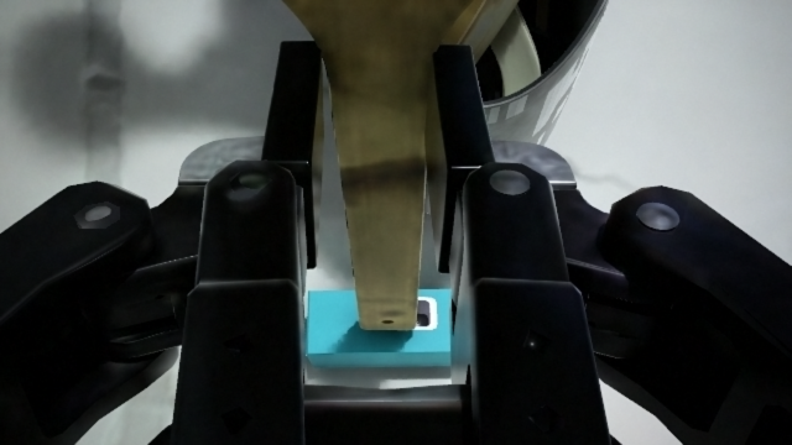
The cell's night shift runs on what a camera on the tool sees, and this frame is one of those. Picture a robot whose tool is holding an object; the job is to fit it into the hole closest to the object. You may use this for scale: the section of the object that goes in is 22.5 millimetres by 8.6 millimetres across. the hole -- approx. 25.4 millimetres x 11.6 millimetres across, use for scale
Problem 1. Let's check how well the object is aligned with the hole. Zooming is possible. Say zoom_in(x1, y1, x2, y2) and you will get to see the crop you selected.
zoom_in(320, 230, 460, 370)
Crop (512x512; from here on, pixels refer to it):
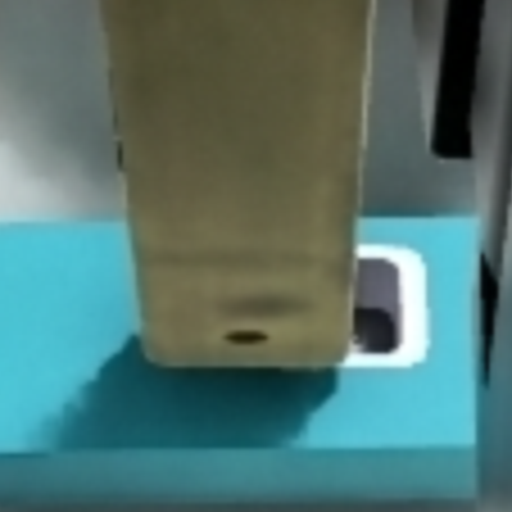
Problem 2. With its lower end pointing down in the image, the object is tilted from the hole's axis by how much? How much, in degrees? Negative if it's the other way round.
1
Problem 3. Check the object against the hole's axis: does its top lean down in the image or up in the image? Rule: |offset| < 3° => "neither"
neither
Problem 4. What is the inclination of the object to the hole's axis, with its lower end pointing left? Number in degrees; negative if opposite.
1
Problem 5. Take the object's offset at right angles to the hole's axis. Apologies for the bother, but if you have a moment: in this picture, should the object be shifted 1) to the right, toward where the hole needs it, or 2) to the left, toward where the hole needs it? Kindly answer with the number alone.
1
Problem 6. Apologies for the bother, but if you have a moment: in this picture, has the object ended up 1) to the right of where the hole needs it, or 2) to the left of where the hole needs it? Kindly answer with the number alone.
2
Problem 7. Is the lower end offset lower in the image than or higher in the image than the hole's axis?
lower
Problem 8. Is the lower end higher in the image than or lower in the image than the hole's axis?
lower
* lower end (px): [246, 334]
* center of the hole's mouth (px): [287, 305]
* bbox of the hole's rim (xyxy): [173, 255, 402, 356]
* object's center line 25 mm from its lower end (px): [245, 270]
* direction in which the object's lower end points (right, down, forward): [0.00, 0.38, 0.93]
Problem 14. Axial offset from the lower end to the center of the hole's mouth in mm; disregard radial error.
Hard to tell from nearly end-on: roughly 0 to 11 mm. A side view would settle it.
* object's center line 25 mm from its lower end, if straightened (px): [242, 274]
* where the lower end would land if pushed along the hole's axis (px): [247, 340]
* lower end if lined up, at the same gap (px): [287, 299]
